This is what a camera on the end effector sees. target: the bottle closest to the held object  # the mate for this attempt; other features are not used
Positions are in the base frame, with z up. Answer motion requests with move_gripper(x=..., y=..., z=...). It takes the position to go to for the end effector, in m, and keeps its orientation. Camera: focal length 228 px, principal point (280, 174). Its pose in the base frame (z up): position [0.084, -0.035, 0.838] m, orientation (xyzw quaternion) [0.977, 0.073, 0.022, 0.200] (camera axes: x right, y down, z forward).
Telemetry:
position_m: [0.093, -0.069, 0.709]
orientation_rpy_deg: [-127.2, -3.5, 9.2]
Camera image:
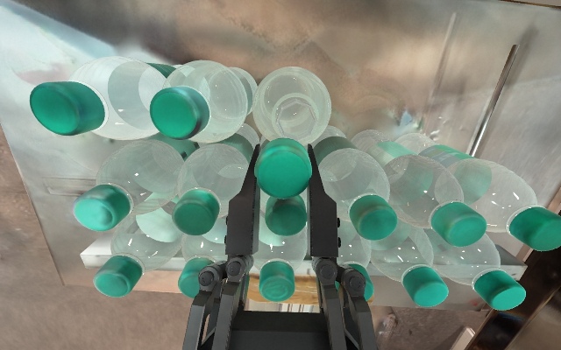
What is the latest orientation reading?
[-127.2, -3.5, 9.2]
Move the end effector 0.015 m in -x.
move_gripper(x=0.078, y=-0.069, z=0.709)
